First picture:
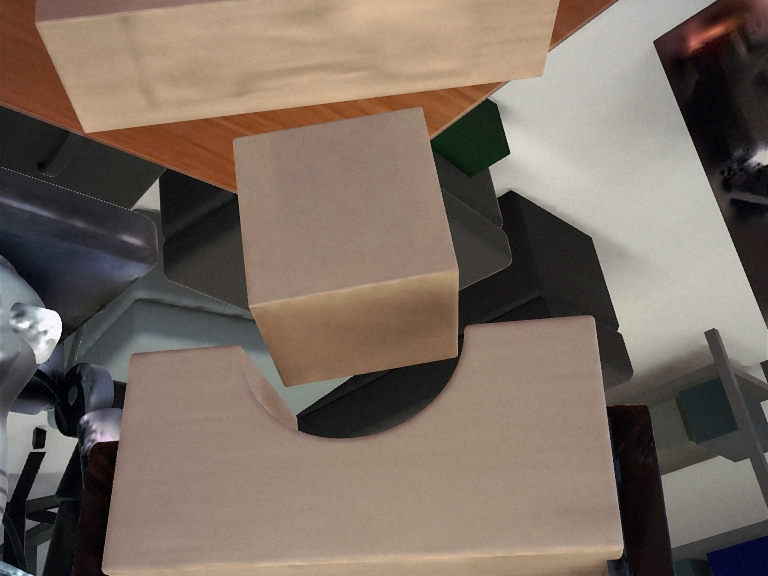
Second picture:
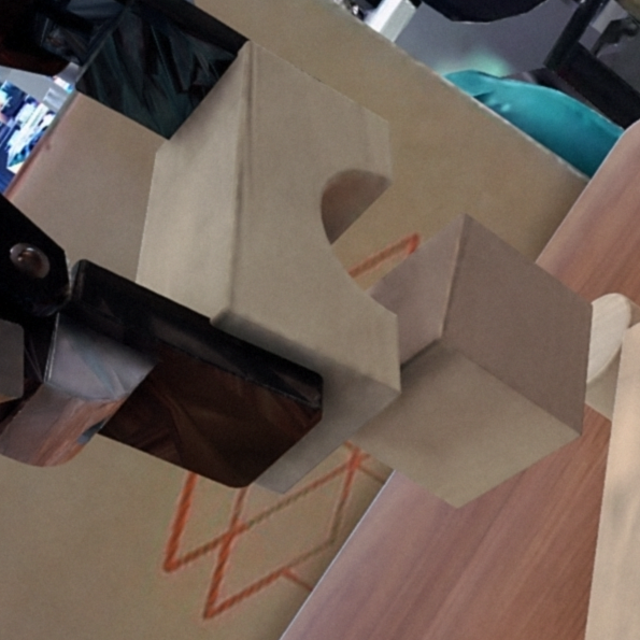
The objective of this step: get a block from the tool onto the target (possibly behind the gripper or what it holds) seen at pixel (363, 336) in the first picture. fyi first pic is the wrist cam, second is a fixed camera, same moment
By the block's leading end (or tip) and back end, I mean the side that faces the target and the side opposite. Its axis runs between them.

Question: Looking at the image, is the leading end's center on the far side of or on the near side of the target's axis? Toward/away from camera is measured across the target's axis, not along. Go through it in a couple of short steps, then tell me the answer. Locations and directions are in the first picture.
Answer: The first picture: leading end at x=373, y=375, target at x=363, y=336
The second picture: leading end at x=340, y=298, target at x=391, y=316
Let g be the gap along the axis, d the offset away from the first picture's camera, and s the offset to the right in the first picture
s ≈ 0.5 mm
In the first picture it looks 5.7 mm out along the axis: 0.9 g + 0.43 d = 5.7
In the second picture it looks 2.1 mm across the axis (down is positive): -0.72 d - 0.69 s = 2.1
Solving: g = 8.0 mm, d = -3.4 mm
So: near side

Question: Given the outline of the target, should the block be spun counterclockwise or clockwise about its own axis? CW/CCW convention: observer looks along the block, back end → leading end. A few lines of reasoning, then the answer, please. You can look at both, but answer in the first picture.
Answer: Across its leading end, its midline runs from x=170, y=390 to x=593, y=358
Matched to the target, that would run from x=162, y=382 to x=591, y=368
So it's rolled about 7° counterclockwise
So: clockwise

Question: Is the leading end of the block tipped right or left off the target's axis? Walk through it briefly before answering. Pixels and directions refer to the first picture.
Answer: Leading end at x=373, y=375
20 mm back along its center line: x=373, y=516
If it were straight, that would be at x=396, y=513
The difference has a component of 22.8 px left
At about 7.61 px/mm, that's 22.8 / 7.61 = 3.0 mm
Its back end leans asin(3.0 / 20) = 9° that way, so its leading end points right
So: right

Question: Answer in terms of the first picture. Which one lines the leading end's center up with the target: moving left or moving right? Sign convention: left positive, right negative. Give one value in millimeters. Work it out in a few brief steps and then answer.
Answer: Leading end at x=373, y=375, target at x=363, y=336
Gap along the axis ≈ 7.9 mm
Pushed straight on, it lands at x=365, y=325
Its miss has a component of 3.4 px right
Scale that way ≈ 6.78 px/mm
Offset = 3.4 / 6.78 = 0.5 mm
So: +0.5

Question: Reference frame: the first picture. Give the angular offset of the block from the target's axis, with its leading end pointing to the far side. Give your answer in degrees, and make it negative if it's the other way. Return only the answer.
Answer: -1

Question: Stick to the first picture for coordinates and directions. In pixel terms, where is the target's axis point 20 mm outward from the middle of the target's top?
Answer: x=384, y=464

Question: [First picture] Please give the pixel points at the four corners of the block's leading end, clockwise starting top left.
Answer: x=127, y=351, x=595, y=312, x=591, y=395, x=205, y=423

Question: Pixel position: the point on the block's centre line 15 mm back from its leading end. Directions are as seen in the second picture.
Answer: x=262, y=257

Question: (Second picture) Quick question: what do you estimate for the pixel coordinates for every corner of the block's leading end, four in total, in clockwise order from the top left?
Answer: x=391, y=122, x=403, y=395, x=282, y=498, x=293, y=225

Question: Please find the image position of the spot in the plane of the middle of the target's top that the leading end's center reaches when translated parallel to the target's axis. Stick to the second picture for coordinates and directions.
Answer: x=379, y=324
